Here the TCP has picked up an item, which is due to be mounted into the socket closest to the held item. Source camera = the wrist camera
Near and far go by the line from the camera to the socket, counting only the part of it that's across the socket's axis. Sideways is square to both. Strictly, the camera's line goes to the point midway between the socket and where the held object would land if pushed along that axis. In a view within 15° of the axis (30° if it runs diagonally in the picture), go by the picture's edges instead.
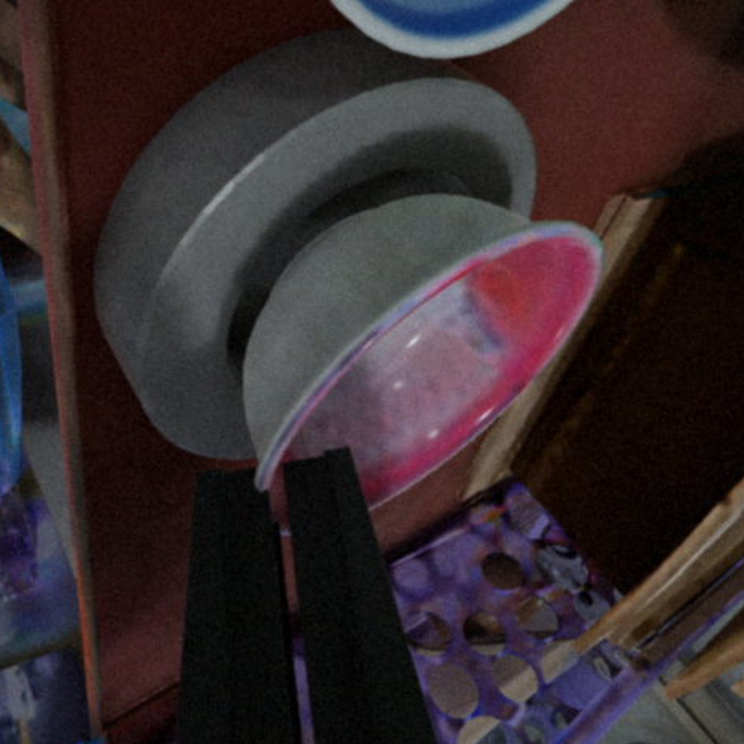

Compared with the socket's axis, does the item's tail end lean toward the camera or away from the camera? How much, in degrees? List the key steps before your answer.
If it were straight, the item would be seen about 55° from end-on
It's seen about 60° from end-on
Its tail end leans 60 - 55 = 5° away from the camera, so its leading end points toward the camera
Answer: away, 5°
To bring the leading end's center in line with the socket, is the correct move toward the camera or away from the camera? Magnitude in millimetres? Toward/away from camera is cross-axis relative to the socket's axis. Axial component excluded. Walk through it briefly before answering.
Leading end at x=343, y=280, socket at x=361, y=297
Gap along the axis ≈ 2.8 mm
Pushed straight in, it lands at x=336, y=273
Its miss has a component of 34.7 px toward the camera
Scale that way ≈ 2.36 px/mm
Offset = 34.7 / 2.36 = 14.7 mm
Answer: away, 14.7 mm
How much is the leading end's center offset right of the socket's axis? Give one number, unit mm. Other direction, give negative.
-0.5
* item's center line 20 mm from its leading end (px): x=397, y=342
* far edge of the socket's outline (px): x=408, y=348
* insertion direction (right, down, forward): [-0.55, -0.61, 0.57]
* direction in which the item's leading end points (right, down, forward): [-0.57, -0.65, 0.50]
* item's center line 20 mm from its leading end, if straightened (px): x=395, y=338
